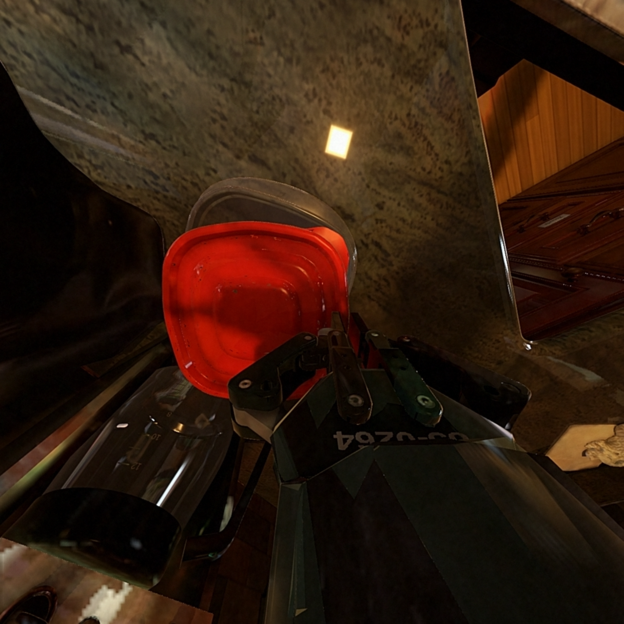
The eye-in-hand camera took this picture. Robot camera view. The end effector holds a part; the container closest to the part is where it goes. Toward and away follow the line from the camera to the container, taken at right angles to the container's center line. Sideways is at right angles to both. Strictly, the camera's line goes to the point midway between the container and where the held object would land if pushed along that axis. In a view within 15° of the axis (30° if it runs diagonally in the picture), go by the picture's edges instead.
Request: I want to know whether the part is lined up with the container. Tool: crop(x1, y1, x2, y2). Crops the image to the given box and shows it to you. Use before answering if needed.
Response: crop(100, 100, 430, 430)
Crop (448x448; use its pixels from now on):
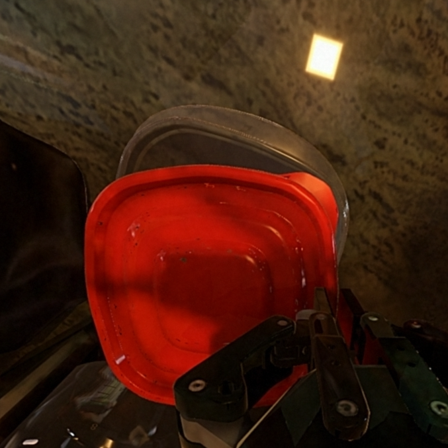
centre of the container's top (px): (224, 256)
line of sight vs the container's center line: 21°
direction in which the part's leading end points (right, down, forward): [0.00, -0.24, 0.97]
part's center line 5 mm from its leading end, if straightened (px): (219, 296)
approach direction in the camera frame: [-0.01, -0.41, 0.91]
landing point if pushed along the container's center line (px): (226, 282)
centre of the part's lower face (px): (221, 293)
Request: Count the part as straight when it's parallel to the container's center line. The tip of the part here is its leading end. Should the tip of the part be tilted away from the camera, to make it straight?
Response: No
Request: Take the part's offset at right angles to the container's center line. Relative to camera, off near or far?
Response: Far
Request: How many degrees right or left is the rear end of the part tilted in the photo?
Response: 6° left.
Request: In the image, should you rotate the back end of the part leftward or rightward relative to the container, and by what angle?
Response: Rightward, 6°
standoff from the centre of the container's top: 18.4 mm
